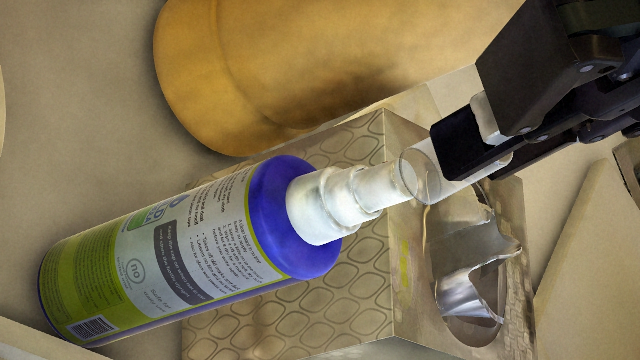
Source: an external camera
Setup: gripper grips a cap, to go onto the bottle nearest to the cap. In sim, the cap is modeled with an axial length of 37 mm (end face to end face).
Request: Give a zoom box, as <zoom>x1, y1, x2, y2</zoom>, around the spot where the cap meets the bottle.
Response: <zoom>360, 130, 460, 230</zoom>
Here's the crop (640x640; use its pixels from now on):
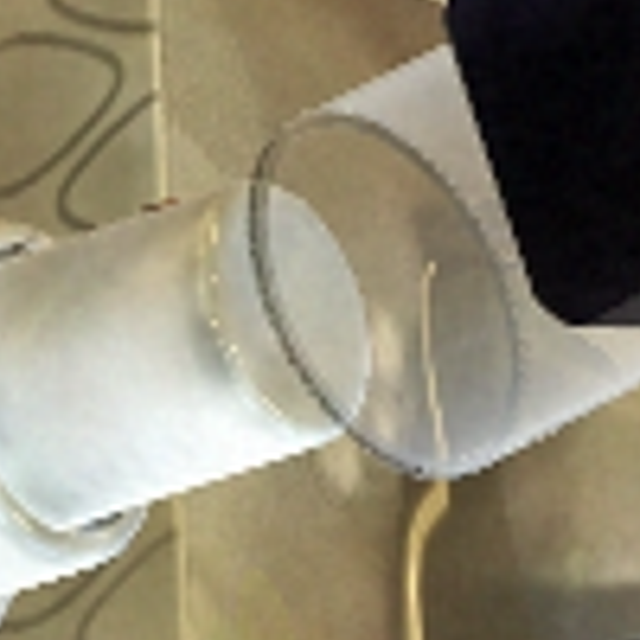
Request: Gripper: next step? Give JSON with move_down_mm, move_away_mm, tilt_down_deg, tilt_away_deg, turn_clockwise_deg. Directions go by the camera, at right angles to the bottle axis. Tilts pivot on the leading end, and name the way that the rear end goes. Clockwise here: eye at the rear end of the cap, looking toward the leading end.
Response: {"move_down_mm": -1.1, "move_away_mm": -3.7, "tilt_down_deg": 6, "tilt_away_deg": 3, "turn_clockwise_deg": 0}
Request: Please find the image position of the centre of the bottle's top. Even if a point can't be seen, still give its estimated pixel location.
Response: (292, 307)
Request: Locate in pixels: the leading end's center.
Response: (385, 294)
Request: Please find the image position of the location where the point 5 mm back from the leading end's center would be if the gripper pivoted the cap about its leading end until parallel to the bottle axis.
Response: (453, 270)
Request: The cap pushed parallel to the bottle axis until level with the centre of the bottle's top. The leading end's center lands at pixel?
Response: (332, 313)
